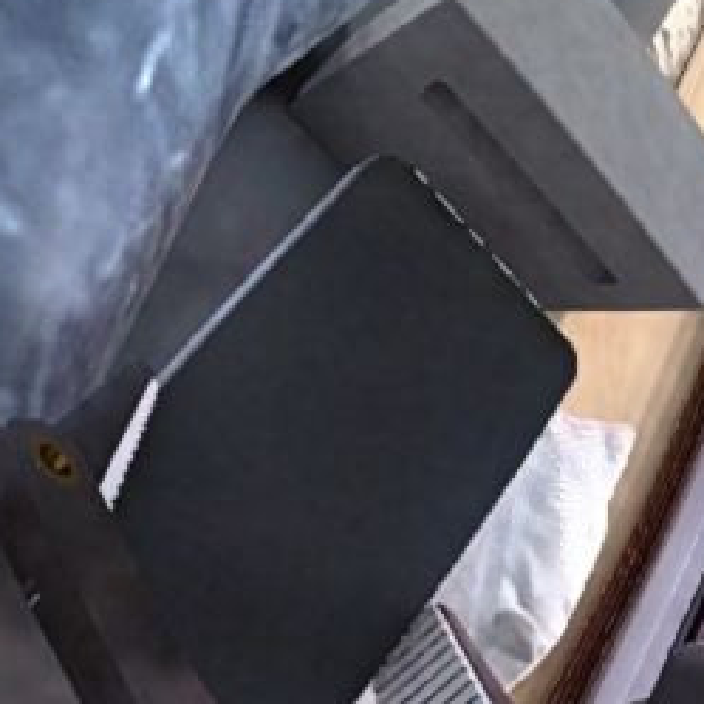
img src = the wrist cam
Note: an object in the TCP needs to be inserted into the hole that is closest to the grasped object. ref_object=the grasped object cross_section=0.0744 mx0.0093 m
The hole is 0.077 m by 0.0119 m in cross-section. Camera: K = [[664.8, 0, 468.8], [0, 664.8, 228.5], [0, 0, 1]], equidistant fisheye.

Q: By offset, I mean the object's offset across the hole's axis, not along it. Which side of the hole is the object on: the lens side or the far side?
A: the lens side

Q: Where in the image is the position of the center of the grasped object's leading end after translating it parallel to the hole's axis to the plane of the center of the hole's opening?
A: [532, 187]

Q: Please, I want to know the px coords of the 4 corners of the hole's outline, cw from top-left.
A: [414, 91], [441, 78], [621, 283], [590, 285]

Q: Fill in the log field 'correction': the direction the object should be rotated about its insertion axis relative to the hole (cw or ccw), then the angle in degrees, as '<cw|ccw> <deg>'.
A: cw 7

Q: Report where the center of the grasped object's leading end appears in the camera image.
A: [487, 259]

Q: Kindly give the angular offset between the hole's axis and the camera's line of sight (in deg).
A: 58°

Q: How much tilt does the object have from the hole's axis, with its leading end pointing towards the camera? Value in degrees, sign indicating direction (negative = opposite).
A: -4

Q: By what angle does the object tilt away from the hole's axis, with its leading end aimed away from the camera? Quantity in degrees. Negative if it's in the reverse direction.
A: 4

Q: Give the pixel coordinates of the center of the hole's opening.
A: [525, 192]

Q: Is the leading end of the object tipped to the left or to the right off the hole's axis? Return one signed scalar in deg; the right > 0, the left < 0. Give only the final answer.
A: 5

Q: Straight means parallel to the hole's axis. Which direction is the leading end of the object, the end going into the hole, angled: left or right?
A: right
